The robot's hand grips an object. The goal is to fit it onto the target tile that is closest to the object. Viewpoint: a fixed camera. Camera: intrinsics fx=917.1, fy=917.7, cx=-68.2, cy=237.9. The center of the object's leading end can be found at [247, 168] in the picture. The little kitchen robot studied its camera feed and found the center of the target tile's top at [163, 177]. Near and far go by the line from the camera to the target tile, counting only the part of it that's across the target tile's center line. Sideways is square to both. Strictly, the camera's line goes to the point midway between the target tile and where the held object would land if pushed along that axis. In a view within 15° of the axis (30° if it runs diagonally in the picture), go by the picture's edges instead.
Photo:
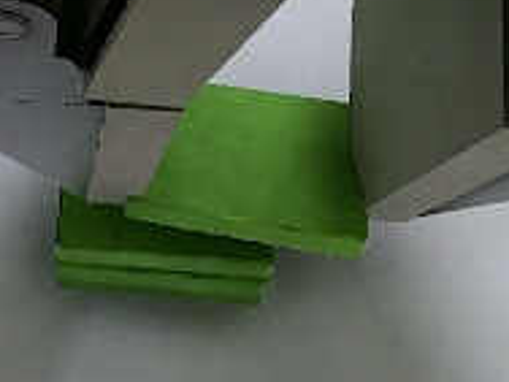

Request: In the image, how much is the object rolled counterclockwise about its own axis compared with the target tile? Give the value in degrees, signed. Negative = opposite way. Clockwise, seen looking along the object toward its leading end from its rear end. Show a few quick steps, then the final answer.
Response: Across its leading end, its midline runs from [140, 151] to [361, 187]
Matched to the target tile, that would run from [139, 161] to [359, 175]
So it's rolled about 9° clockwise
Final answer: -9
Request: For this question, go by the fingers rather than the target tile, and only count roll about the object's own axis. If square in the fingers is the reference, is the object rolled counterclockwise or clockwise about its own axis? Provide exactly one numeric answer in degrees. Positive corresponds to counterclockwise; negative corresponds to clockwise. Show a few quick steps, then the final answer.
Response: Across its leading end, its midline runs from [140, 151] to [361, 187]
Square in the fingers, that would run from [139, 162] to [359, 175]
So it's rolled about 10° clockwise
Final answer: -10
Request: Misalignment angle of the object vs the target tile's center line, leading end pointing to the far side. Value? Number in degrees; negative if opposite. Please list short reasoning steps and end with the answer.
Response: If it were straight, the object would be seen about 46° from end-on
It's seen about 52° from end-on
Its rear end leans 52 - 46 = 6° to the far side, so its leading end points to the near side
Final answer: -6
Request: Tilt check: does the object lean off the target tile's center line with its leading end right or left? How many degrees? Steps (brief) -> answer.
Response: Leading end at [247, 168]
10 mm back along its center line: [264, 100]
If it were straight, that would be at [266, 106]
The difference has a component of 3.0 px left
At about 9.31 px/mm, that's 3.0 / 9.31 = 0.3 mm
Its rear end leans asin(0.3 / 10) = 2° that way, so its leading end points right
Final answer: Right, 2°
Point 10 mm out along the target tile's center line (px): [175, 118]
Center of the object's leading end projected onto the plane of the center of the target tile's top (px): [239, 195]
